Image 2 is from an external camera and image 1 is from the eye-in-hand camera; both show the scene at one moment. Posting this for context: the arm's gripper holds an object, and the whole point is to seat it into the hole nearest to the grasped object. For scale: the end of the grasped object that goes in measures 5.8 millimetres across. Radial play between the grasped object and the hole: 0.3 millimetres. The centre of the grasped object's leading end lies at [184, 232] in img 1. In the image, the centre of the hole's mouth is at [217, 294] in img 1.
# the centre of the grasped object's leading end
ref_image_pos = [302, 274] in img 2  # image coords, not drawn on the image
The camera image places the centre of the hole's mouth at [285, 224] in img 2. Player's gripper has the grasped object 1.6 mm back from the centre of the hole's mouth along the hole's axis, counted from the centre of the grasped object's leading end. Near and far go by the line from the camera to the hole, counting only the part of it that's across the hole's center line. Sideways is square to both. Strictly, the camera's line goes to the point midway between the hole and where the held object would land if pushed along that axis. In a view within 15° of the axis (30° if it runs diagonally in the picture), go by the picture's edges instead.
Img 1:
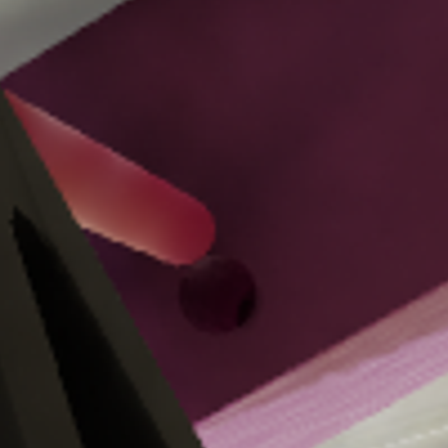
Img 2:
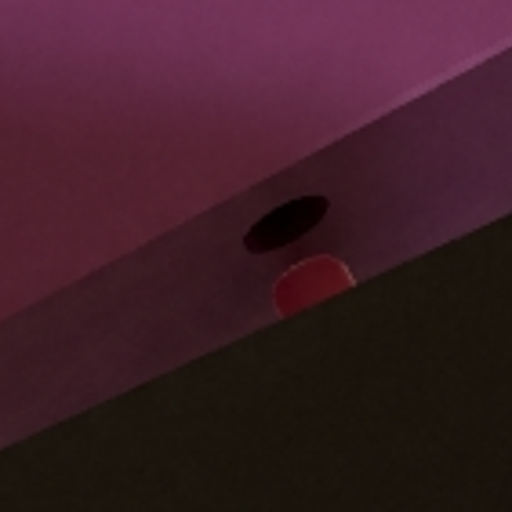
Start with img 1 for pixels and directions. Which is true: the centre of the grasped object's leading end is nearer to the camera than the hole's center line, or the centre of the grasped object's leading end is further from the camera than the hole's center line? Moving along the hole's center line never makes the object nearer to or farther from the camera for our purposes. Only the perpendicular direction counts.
Further
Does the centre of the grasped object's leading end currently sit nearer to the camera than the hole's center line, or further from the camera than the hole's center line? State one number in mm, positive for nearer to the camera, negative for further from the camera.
-4.2
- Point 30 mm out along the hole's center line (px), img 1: [108, 245]
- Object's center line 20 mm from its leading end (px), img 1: [108, 196]
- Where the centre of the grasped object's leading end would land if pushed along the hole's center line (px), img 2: [291, 255]
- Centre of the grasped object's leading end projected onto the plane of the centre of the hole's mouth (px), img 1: [189, 235]
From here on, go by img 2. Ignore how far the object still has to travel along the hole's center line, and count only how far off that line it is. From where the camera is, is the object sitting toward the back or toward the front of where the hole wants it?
back
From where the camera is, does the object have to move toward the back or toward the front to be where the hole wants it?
front
